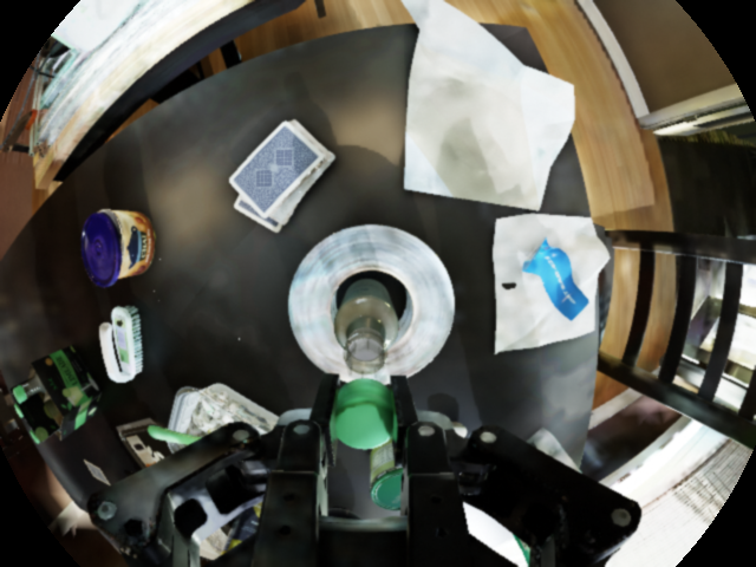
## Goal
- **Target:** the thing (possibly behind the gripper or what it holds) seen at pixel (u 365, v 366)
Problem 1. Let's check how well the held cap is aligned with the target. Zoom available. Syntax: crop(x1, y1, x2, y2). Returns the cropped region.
crop(320, 310, 440, 430)
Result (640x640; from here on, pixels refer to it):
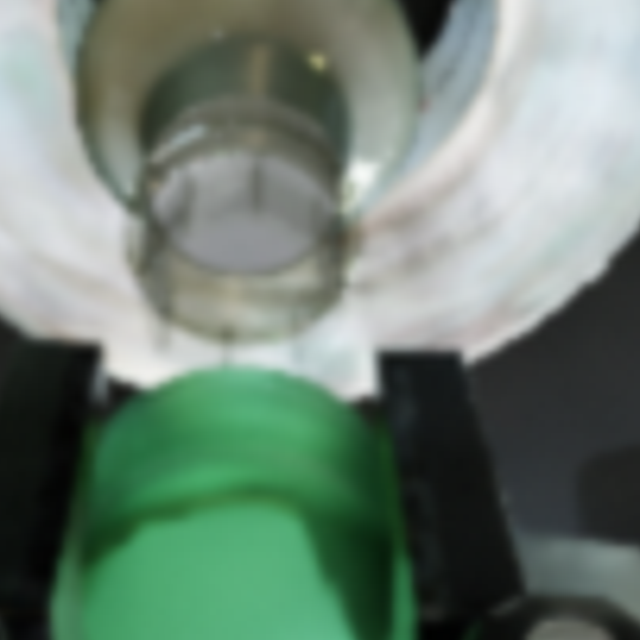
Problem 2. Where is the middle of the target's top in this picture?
(240, 305)
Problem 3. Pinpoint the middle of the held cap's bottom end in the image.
(238, 491)
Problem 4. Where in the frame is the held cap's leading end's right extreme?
(391, 493)
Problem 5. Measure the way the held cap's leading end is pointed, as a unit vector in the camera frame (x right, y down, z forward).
[-0.04, -0.17, 0.98]
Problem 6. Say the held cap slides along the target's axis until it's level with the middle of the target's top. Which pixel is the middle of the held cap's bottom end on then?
(241, 357)
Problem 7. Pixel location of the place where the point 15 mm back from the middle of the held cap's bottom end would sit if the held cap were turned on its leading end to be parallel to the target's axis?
(235, 597)
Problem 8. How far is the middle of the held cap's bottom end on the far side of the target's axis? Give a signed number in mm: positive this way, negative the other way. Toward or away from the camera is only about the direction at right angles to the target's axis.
5.8
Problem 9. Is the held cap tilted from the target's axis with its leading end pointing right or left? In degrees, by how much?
Left, 0.5 deg
